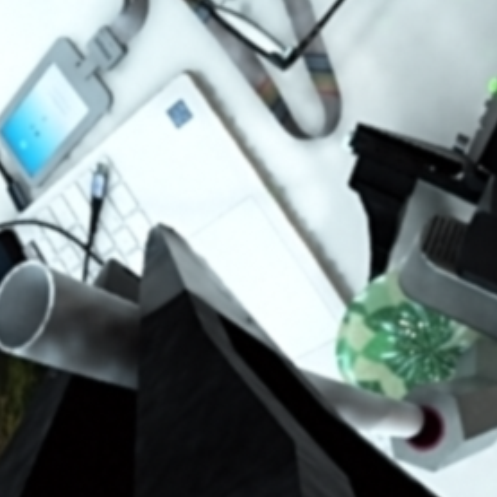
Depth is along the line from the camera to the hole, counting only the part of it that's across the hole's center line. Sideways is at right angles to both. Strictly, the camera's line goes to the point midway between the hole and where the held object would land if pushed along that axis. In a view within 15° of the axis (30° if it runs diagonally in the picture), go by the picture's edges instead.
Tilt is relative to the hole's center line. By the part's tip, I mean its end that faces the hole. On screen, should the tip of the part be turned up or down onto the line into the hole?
up
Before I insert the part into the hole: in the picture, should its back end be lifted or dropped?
Dropped
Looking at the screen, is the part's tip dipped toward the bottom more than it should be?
Yes
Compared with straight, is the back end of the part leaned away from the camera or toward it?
Toward the camera
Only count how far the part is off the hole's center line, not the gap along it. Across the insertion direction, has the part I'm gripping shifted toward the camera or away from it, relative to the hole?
It has shifted away from the camera.
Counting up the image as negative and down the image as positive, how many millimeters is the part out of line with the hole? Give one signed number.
-4.2 mm
